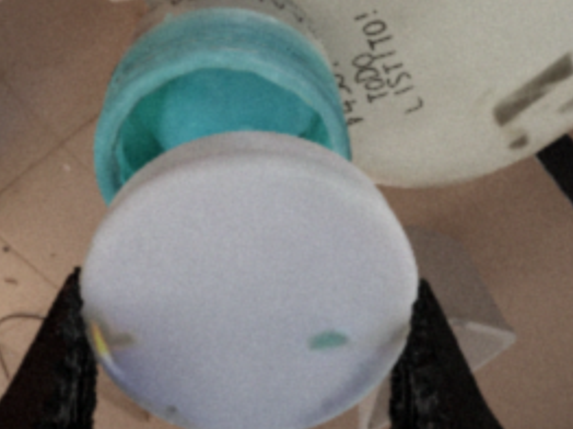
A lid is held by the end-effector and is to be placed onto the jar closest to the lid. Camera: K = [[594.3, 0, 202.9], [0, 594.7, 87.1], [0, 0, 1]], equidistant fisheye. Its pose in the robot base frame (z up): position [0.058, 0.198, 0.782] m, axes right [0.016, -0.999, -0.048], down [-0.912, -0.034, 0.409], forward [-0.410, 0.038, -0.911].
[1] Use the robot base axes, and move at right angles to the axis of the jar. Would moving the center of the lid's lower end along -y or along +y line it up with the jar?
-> +y
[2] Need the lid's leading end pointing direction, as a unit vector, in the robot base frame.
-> [-0.22, -0.01, -0.97]
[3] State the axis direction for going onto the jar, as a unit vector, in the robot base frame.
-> [0.00, 0.00, -1.00]
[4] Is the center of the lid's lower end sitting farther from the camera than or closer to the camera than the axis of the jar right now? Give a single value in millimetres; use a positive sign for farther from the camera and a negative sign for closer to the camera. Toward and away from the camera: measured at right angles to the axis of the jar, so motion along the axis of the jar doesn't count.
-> 8
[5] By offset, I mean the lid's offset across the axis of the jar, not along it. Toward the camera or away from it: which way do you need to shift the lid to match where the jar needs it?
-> Toward
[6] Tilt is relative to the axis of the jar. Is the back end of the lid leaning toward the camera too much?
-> Yes
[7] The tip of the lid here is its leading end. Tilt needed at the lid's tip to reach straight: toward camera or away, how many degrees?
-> Toward, 13°
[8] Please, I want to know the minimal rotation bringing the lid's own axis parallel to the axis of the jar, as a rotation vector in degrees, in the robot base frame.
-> [1, -13, 0]
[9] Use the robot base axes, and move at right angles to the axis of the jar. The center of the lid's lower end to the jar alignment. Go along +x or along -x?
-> +x
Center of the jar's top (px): x=221, y=177
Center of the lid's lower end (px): x=248, y=280
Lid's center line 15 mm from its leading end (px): x=248, y=317
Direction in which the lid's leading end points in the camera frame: [0.06, -0.19, 0.98]
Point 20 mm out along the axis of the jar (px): x=219, y=224
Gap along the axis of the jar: 30 mm
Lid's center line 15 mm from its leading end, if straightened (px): x=248, y=329
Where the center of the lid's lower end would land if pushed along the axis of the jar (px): x=246, y=202
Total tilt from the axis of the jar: 13°
